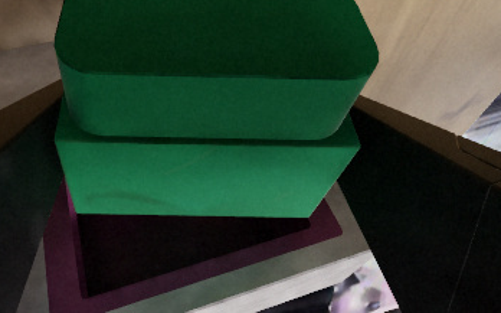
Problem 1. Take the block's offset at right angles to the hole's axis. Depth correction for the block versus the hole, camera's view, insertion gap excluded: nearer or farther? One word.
nearer
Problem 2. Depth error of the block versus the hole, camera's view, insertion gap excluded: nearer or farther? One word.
farther
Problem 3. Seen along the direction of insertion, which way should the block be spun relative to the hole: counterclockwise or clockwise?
It should be spun counterclockwise.
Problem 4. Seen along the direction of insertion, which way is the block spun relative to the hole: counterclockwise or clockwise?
It's spun clockwise.
